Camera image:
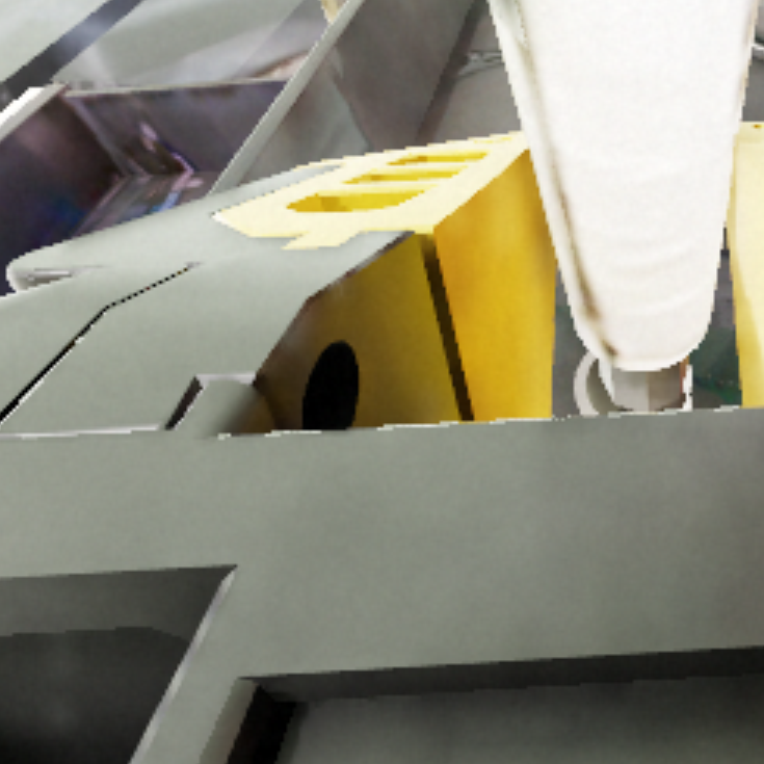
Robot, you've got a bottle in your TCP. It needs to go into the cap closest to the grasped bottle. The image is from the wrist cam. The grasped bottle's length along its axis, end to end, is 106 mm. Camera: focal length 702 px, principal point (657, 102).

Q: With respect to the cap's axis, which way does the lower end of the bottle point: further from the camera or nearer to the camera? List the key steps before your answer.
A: If it were straight, the bottle would be seen about 33° from end-on
It's seen about 27° from end-on
Its rear end leans 33 - 27 = 6° nearer to the camera, so its lower end points further from the camera
Final answer: Further
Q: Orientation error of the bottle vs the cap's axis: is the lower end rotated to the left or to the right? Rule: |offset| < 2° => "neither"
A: Left
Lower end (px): (644, 371)
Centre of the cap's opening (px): (632, 380)
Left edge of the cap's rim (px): (585, 389)
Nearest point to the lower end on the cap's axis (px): (631, 374)
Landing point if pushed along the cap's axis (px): (645, 377)
